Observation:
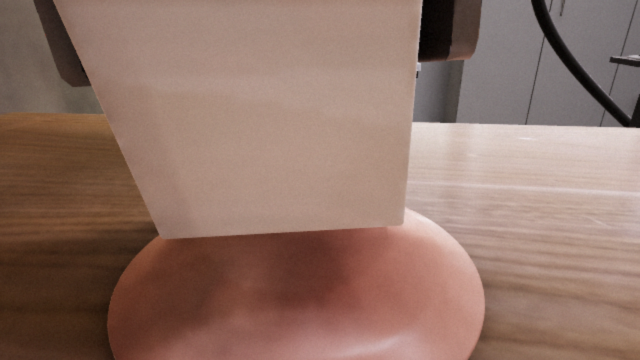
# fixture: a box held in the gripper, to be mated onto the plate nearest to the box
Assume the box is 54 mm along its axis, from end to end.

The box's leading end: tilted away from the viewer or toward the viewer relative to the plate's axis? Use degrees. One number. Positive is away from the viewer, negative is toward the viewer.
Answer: +12

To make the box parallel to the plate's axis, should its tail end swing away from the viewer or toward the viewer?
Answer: Away

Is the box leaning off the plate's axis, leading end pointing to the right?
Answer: Yes

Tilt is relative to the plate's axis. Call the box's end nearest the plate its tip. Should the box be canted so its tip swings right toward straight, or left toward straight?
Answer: Left

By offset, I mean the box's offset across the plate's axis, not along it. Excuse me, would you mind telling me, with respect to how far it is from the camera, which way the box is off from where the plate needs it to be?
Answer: Too far from the camera

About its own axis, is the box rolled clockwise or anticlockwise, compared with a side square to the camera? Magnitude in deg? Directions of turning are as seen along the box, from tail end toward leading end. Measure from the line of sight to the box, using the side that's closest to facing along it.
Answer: Clockwise, 8 degrees
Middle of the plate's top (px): (298, 232)
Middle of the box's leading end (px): (288, 166)
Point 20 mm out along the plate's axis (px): (295, 165)
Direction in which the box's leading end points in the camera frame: [0.07, 0.81, 0.58]
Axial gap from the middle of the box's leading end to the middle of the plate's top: 18.3 mm
